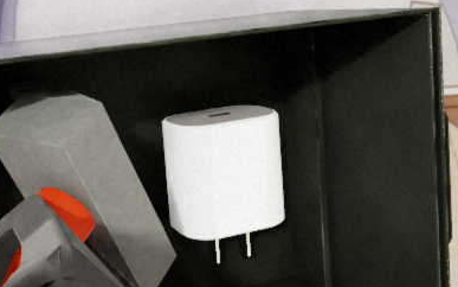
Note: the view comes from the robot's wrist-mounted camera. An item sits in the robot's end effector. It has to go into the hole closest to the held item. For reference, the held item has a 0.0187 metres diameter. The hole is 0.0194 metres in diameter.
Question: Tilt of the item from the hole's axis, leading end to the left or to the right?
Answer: left

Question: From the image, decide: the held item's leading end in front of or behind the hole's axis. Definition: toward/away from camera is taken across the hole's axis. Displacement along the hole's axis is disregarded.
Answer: in front

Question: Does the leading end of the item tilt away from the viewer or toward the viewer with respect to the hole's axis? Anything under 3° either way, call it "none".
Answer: none

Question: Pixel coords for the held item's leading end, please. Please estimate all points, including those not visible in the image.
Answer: (66, 209)

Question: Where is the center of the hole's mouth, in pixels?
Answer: (66, 211)

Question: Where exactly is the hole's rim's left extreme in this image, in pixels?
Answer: (40, 189)

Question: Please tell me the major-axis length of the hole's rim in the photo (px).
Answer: 67 px

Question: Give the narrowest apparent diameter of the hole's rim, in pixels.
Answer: 27 px

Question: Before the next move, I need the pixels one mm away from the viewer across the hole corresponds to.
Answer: 1.4

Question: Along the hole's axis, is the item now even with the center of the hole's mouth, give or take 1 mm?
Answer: yes

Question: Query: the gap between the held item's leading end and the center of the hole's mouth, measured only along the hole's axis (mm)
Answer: 0.7 mm

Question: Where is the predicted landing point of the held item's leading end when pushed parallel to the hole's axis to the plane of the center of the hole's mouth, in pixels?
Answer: (68, 207)

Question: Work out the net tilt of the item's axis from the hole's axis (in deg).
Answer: 4°
